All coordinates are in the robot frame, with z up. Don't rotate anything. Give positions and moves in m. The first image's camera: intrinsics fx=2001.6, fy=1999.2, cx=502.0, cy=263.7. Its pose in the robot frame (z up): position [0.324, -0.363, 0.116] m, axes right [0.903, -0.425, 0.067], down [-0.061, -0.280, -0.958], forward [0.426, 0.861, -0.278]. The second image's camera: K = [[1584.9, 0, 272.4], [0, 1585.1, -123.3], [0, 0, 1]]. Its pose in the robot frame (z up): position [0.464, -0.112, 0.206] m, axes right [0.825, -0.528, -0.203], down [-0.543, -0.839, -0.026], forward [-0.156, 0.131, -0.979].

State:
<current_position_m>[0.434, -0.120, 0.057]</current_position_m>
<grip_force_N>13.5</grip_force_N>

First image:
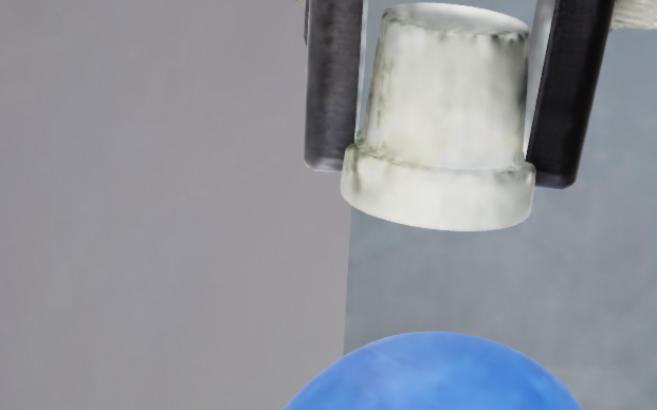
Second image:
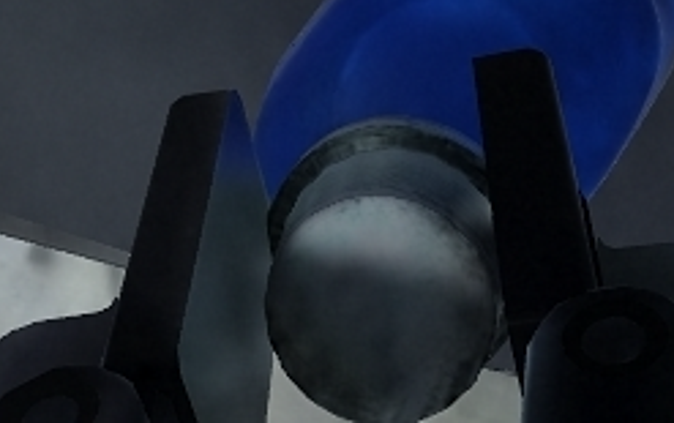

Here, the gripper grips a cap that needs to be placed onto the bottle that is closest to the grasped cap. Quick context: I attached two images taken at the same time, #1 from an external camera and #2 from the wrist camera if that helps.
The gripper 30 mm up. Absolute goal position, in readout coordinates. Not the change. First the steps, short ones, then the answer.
Now at [0.434, -0.120, 0.057]
Move by [0.000, 0.000, 0.030]
x: 0.434 + 0.000 = 0.434
y: -0.120 + 0.000 = -0.120
z: 0.057 + 0.030 = 0.087
Answer: [0.434, -0.120, 0.087]
